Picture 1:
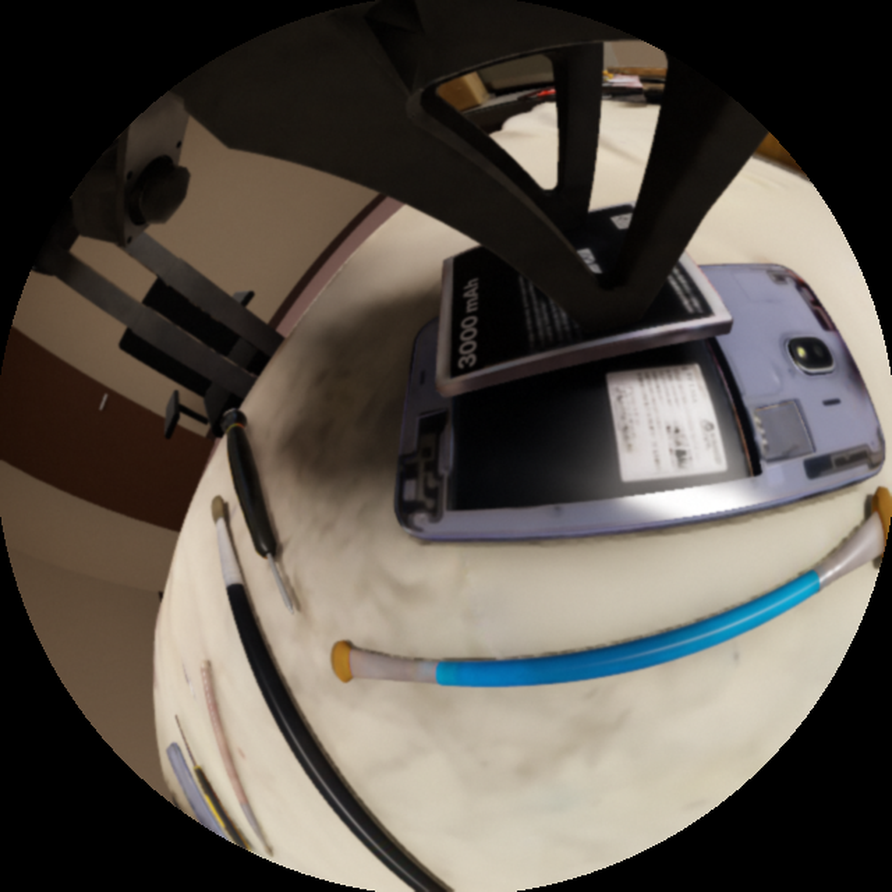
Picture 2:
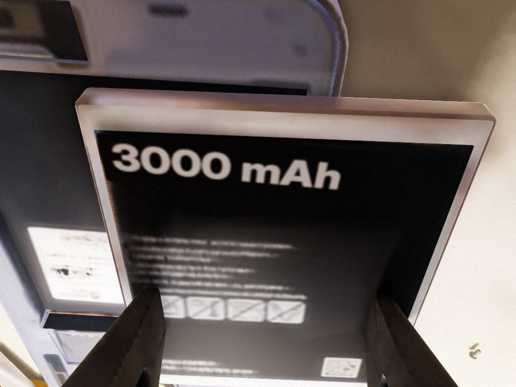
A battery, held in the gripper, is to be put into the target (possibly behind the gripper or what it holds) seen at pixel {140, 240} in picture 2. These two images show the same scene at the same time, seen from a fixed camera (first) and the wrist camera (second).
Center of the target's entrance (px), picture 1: [591, 372]
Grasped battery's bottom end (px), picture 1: [562, 282]
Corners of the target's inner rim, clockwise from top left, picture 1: [455, 318], [681, 274], [764, 476], [446, 512]
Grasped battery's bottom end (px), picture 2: [272, 268]
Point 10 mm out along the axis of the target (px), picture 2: [129, 276]
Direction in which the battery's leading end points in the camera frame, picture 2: [0.03, -0.62, 0.79]
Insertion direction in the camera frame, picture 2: [0.03, -0.66, 0.75]
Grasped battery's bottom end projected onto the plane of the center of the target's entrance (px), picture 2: [273, 243]
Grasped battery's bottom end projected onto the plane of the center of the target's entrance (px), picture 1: [566, 298]
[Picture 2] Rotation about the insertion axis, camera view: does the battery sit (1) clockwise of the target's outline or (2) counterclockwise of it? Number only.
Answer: 2
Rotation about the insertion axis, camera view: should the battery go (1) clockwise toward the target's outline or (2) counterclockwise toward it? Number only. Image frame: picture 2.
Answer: 1
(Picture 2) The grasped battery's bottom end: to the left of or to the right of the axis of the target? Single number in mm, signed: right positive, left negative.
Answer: 29.0
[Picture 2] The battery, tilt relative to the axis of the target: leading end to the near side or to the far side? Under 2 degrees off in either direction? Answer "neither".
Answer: Far side
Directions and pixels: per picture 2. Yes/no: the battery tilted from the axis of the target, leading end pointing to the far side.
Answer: Yes
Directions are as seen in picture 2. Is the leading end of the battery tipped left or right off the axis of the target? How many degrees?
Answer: 0.5 degrees right
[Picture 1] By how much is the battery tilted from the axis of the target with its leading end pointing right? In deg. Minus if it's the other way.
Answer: 3.6
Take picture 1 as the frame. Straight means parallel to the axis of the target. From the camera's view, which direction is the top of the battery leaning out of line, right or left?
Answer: Left
